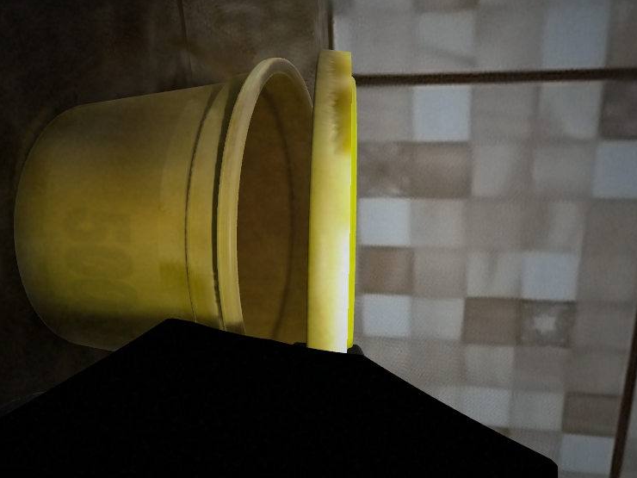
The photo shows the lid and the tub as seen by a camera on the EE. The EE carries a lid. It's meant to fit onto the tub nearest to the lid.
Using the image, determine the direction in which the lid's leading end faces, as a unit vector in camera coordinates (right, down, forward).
[-1.00, -0.02, 0.02]
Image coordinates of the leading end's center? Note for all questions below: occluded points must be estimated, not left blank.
[317, 247]
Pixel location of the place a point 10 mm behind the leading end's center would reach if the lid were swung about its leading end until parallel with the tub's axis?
[349, 248]
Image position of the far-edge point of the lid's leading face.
[322, 245]
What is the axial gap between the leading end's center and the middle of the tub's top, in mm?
13.0
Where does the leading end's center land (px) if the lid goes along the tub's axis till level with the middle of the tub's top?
[277, 246]
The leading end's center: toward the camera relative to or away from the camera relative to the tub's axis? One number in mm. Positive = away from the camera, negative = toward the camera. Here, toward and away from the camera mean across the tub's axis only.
-18.0
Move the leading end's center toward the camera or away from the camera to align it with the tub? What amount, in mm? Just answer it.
18.0 mm away
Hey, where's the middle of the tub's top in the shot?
[292, 228]
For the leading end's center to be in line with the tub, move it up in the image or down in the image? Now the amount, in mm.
5.9 mm up
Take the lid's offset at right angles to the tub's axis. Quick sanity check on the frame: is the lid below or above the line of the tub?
Below
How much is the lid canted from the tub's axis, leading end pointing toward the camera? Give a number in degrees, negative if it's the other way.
+11
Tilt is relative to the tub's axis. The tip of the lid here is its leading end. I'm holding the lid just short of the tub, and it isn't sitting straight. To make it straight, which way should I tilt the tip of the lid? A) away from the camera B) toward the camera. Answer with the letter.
A
